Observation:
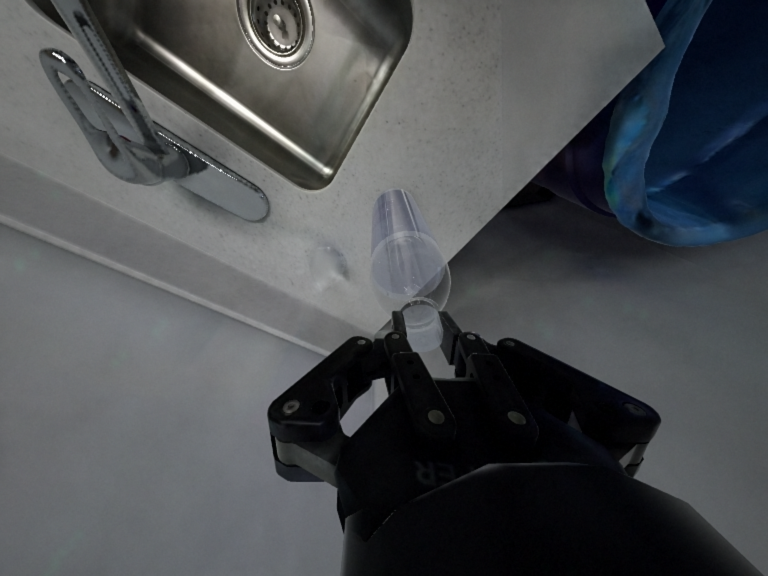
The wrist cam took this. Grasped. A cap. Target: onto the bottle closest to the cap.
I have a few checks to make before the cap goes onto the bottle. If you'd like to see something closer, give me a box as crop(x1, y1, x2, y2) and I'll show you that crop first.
crop(370, 250, 470, 350)
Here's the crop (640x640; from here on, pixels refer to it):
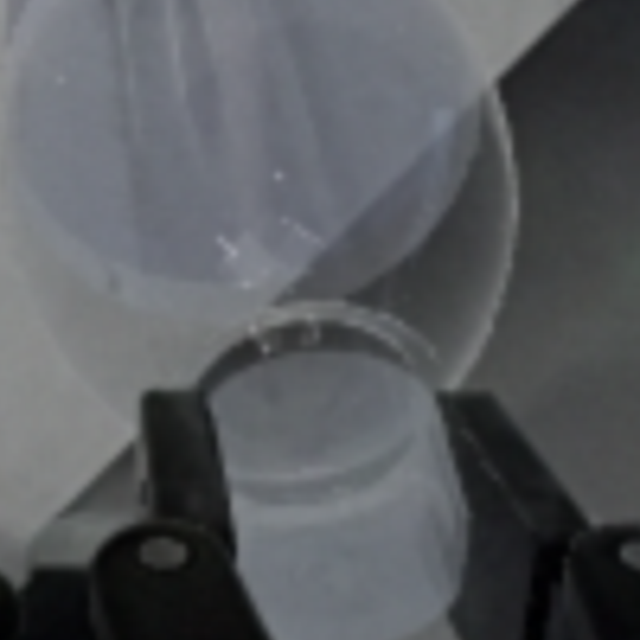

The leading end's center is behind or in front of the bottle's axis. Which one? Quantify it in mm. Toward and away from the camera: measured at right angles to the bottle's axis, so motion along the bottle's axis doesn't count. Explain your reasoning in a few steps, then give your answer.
Leading end at (313, 449), bottle at (306, 427)
Gap along the axis ≈ 1.9 mm
Pushed straight on, it lands at (310, 437)
Its miss has a component of 11.0 px away from the viewer
Scale that way ≈ 6.41 px/mm
Offset = 11.0 / 6.41 = 1.7 mm
Answer: 1.7 mm behind

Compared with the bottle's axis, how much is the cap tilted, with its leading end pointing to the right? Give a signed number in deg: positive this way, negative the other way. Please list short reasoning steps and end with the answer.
Leading end at (313, 449)
10 mm back along its center line: (325, 513)
If it were straight, that would be at (327, 512)
The difference has a component of 2.2 px to the left
At about 9.27 px/mm, that's 2.2 / 9.27 = 0.2 mm
Its tail end leans asin(0.2 / 10) = 1° that way, so its leading end points to the right
Answer: 1

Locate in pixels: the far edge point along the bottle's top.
(328, 526)

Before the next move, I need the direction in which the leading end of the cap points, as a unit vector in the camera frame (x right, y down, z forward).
[-0.01, -0.59, 0.81]

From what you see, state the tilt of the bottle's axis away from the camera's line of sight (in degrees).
43

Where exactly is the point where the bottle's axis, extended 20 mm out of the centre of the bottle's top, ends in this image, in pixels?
(335, 557)

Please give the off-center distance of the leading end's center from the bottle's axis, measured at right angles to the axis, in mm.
1.7
